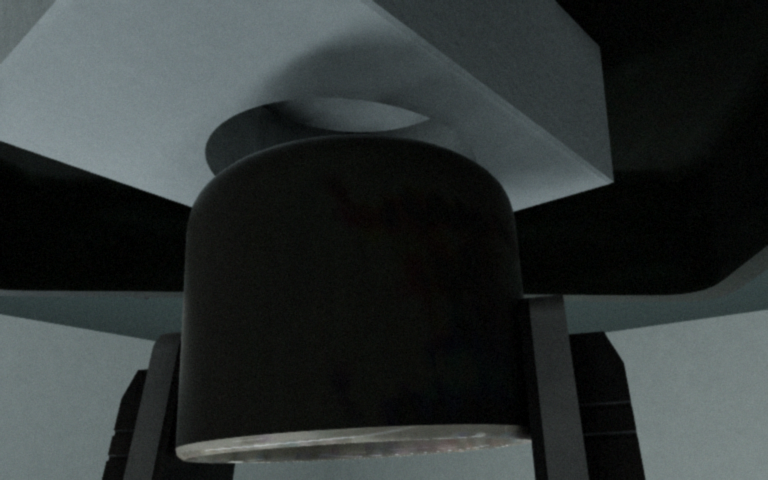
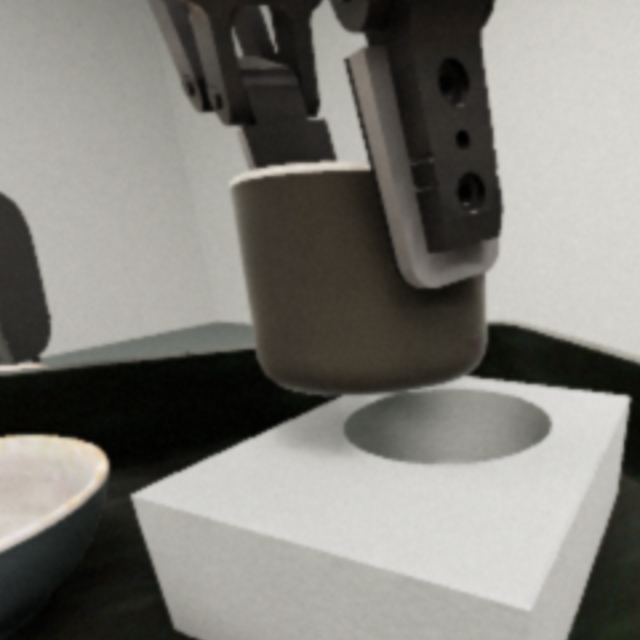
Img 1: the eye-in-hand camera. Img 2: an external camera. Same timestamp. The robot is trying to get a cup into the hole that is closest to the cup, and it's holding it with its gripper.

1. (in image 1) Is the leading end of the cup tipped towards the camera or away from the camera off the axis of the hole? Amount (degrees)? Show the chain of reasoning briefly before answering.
Leading end at [352, 199]
30 mm back along its center line: [359, 362]
If it were straight, that would be at [344, 363]
The difference has a component of 0.2 px towards the camera
At about 1.02 px/mm, that's 0.2 / 1.02 = 0.2 mm
Its back end leans asin(0.2 / 30) = 0° that way
So: 0°
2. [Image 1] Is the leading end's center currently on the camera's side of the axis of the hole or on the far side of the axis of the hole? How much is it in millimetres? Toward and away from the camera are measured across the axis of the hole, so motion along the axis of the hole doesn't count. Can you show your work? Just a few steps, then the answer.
Image 1: leading end at [352, 199], hole at [343, 172]
Image 2: leading end at [379, 374], hole at [449, 419]
Let g be the gap along the axis, d the offset away from image 1's camera, and s the offset to the right in image 1
s ≈ 2.1 mm
In image 1 it looks 4.8 mm out along the axis: 0.9 g + 0.44 d = 4.8
In image 2 it looks -18.0 mm across the axis (right is positive): 0.96 d - 0.27 s = -18.0
Solving: g = 14.2 mm, d = -18.2 mm
So: 18.2 mm to the camera's side
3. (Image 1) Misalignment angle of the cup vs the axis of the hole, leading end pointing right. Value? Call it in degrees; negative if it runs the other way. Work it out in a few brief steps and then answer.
Leading end at [352, 199]
30 mm back along its center line: [359, 362]
If it were straight, that would be at [344, 363]
The difference has a component of 14.7 px right
At about 5.99 px/mm, that's 14.7 / 5.99 = 2.5 mm
Its back end leans asin(2.5 / 30) = 5° that way, so its leading end points left
So: -5
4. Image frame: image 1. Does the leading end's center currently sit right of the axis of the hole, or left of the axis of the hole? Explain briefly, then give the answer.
Leading end at [352, 199], hole at [343, 172]
Gap along the axis ≈ 14.3 mm
Pushed straight in, it lands at [355, 130]
Its miss has a component of 10.5 px right
Scale that way ≈ 4.91 px/mm
Offset = 10.5 / 4.91 = 2.1 mm
So: Right
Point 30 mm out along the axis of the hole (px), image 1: [335, 306]
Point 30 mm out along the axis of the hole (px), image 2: [446, 310]
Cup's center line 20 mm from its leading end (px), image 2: [371, 294]
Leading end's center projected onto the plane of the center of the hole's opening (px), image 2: [383, 424]
